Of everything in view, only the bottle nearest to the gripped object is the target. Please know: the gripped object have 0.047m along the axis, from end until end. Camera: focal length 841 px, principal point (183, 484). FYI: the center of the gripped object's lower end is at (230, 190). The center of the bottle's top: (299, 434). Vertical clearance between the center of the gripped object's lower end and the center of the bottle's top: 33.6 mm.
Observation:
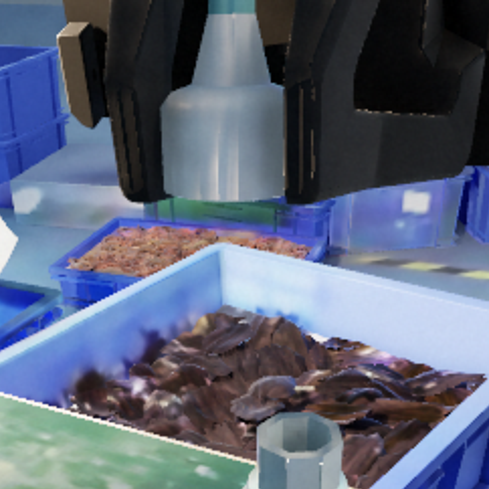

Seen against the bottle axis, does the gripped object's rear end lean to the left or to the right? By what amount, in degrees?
right, 1 degree
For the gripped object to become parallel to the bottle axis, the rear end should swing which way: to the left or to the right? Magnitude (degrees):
left, 1 degree
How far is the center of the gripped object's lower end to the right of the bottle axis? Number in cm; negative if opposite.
-0.93
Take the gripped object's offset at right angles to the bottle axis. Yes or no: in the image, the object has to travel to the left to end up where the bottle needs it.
No
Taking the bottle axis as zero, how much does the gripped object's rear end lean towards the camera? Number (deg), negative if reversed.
-8
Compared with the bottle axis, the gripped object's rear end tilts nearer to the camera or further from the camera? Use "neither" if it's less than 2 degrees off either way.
further
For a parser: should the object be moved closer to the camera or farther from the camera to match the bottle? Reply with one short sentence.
It should be moved closer to the camera.
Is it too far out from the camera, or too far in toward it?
Too far out from the camera, 1.9 mm.
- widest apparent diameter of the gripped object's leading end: 137 px
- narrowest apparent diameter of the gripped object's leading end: 25 px
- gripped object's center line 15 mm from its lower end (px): (231, 49)
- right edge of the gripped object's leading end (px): (299, 190)
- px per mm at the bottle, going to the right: 7.2
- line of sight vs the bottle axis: 57 degrees
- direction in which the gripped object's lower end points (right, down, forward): [0.02, 0.87, 0.49]
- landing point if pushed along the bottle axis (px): (233, 426)
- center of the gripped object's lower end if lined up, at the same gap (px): (308, 194)
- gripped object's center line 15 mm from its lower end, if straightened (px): (228, 51)
